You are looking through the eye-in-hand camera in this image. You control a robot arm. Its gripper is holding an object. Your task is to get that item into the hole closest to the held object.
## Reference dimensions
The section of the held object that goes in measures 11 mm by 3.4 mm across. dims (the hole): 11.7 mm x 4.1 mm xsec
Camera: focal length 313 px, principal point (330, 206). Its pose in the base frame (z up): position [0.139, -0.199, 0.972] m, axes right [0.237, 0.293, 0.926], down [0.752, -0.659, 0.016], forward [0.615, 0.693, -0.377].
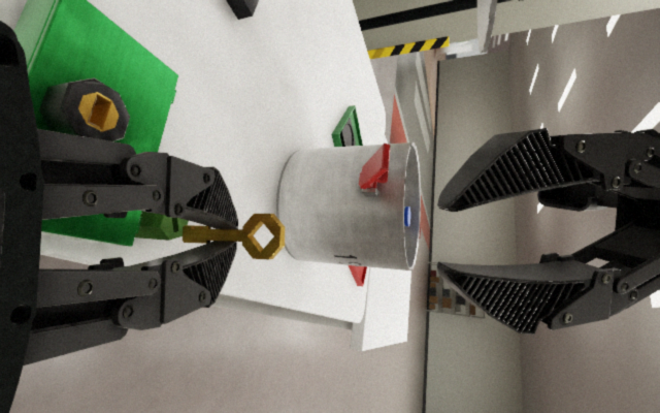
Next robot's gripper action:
Roll the object 13 degrees anticlockwise, as seen from its tail end. Move the object 6.6 mm toward the top of the picture and 2.9 mm toward the viewer. Then push it straight in.
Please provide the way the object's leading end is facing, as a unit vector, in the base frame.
[0.03, -0.01, -1.00]
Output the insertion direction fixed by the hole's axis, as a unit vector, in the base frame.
[0.00, 0.00, -1.00]
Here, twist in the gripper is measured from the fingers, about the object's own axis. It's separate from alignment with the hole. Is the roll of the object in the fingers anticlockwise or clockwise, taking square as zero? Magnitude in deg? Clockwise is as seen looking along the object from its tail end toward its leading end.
anticlockwise, 1 degree
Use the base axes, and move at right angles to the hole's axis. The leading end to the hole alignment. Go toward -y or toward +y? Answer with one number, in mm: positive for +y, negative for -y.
+2.9
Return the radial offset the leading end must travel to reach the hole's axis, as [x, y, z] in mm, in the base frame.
[-6.6, 2.9, 0.0]
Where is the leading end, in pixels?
(183, 233)
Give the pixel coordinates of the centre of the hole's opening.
(175, 223)
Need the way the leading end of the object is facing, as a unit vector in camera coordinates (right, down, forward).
[-0.92, 0.01, 0.38]
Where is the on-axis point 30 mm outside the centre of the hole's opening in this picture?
(211, 224)
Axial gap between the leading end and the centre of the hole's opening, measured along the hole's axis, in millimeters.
4.5 mm
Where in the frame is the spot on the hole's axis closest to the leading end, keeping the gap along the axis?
(180, 223)
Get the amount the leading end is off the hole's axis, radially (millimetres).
7.2 mm
